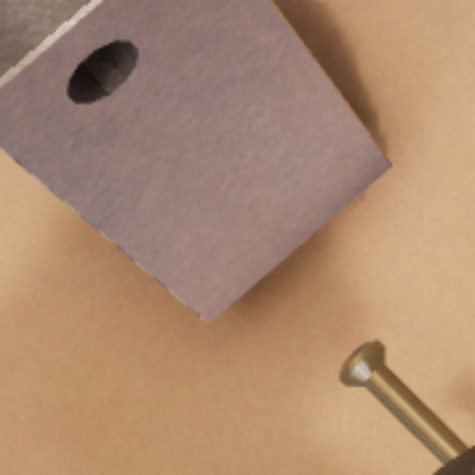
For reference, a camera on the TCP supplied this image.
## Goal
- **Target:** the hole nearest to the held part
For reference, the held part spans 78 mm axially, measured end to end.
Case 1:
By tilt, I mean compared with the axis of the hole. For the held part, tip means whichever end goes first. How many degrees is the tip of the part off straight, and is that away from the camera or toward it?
9°, toward the camera
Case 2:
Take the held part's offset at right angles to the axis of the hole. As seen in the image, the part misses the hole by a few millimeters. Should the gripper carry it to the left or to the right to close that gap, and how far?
To the left, 0.7 mm
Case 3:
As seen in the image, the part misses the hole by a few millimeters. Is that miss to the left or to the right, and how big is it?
To the right, 0.7 mm
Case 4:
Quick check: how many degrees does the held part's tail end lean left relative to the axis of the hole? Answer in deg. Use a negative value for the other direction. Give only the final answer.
-5
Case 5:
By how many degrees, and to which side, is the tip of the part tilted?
5° to the left
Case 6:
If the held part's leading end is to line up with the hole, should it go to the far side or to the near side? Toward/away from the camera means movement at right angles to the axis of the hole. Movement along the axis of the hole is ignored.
near side
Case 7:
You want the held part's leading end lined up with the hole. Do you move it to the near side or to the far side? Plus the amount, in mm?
near side, 2.2 mm
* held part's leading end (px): (355, 356)
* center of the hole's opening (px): (103, 72)
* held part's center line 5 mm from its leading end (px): (397, 398)
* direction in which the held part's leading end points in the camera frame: [-0.71, -0.70, 0.10]
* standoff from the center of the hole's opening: 33.6 mm
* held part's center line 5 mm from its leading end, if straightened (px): (392, 399)
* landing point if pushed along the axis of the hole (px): (118, 77)
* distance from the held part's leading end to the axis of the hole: 2.3 mm
